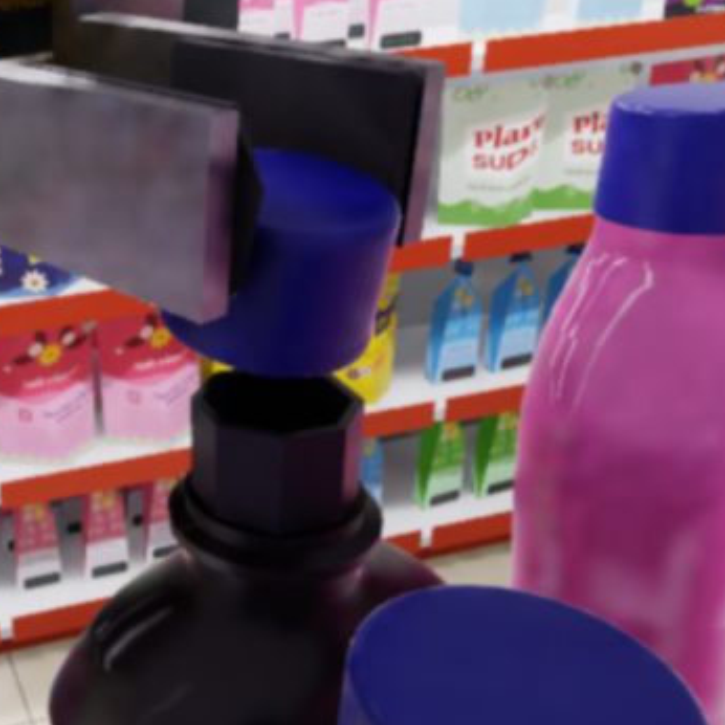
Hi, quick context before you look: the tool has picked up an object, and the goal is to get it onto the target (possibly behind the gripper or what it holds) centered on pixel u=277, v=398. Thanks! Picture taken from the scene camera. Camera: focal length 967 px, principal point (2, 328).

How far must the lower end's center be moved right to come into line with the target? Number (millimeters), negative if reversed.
+2.5
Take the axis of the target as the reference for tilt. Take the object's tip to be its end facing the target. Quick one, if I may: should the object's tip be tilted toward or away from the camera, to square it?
Toward
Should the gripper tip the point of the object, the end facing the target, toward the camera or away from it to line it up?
Toward the camera
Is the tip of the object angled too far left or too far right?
Too far left
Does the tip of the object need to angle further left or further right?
Further right
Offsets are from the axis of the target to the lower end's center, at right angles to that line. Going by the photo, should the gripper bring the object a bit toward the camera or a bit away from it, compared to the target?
A bit toward the camera, 1.7 mm.
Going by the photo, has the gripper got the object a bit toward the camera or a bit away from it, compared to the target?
A bit away from the camera, 1.7 mm.
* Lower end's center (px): (260, 316)
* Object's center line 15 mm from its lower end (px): (284, 217)
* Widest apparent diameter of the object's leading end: 216 px
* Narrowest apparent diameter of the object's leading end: 106 px
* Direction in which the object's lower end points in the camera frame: [-0.05, 0.83, 0.55]
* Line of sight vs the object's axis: 60°
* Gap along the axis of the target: 11.5 mm
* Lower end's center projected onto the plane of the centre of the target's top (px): (258, 392)
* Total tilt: 13°
